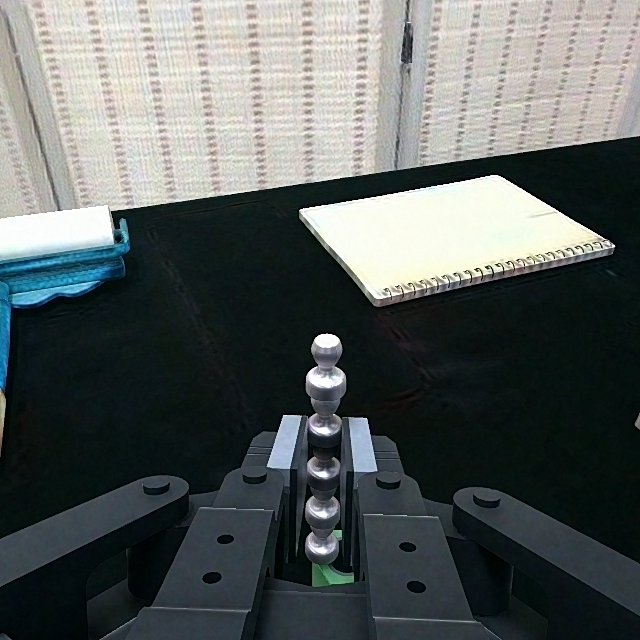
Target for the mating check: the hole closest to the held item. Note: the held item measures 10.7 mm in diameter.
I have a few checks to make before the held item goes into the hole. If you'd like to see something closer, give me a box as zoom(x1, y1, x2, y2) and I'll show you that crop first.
zoom(230, 450, 390, 610)
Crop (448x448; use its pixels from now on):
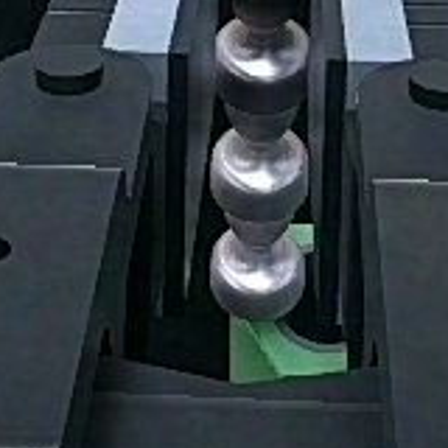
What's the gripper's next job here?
Swing the held item's rear end 7° to the near side, pivoting on its leading end. Move the held item 8.0 mm right. Then push it straight in.
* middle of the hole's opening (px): (326, 296)
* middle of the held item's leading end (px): (257, 283)
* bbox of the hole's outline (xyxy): [275, 250, 376, 344]
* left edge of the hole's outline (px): (275, 293)
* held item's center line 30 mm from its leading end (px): (261, 90)
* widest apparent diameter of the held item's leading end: 94 px
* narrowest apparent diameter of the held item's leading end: 79 px
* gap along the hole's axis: 2.5 mm
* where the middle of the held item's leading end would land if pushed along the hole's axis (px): (256, 295)
